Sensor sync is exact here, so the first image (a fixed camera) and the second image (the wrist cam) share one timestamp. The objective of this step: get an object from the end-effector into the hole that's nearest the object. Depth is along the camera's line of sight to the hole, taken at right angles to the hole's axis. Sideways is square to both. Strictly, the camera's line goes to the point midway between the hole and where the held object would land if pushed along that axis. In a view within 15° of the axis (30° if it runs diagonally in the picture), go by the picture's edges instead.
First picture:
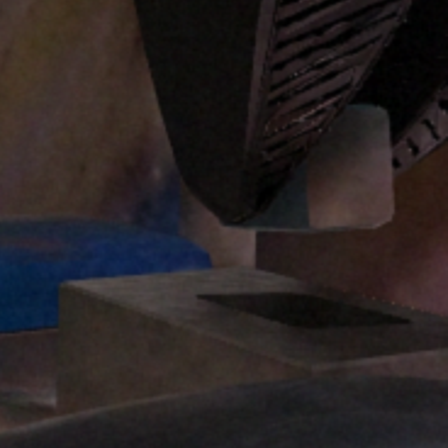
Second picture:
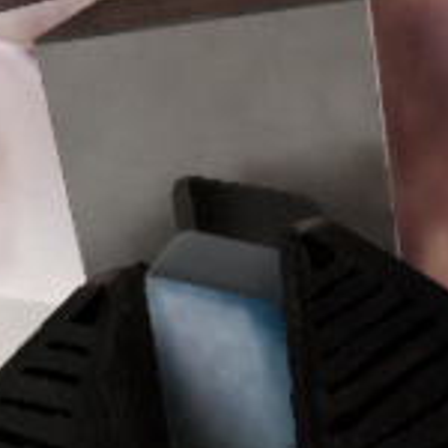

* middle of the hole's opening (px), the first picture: [298, 308]
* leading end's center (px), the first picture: [302, 228]
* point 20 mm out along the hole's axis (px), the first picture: [305, 160]
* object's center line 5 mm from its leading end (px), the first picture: [300, 191]
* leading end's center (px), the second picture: [254, 324]
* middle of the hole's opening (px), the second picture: [264, 279]
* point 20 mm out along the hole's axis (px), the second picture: [244, 369]
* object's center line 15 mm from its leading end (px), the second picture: [231, 384]
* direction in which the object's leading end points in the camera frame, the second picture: [0.15, -0.20, 0.97]
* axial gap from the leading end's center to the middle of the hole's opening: 10.9 mm
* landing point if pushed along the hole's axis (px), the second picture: [264, 279]
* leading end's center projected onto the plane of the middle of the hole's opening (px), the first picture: [298, 308]
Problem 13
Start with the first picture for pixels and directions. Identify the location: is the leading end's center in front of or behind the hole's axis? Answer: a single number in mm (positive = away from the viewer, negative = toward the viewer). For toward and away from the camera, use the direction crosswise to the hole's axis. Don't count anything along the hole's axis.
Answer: 0.0
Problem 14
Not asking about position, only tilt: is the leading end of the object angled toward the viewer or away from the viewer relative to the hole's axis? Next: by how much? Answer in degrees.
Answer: toward, 4°
